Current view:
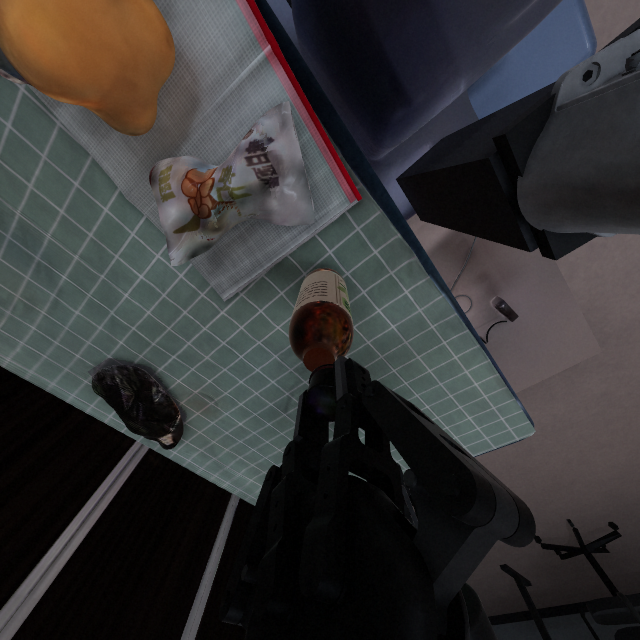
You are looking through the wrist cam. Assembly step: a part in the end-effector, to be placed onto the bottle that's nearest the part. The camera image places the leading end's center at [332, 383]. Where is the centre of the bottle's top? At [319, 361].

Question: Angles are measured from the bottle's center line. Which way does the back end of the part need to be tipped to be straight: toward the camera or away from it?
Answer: The back end needs to be tipped away from the camera.

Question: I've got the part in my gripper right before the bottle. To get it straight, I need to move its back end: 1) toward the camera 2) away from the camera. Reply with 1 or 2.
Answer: 2

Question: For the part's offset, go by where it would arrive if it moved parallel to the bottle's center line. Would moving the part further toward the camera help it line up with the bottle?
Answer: No

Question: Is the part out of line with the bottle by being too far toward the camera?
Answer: Yes
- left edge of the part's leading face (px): [309, 380]
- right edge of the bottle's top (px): [335, 361]
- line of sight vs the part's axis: 38.3°
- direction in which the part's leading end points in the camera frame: [0.18, -0.38, 0.91]
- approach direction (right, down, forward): [0.04, -0.47, 0.88]
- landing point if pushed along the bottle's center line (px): [332, 358]
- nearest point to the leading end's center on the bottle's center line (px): [317, 386]
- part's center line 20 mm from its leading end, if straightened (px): [332, 406]
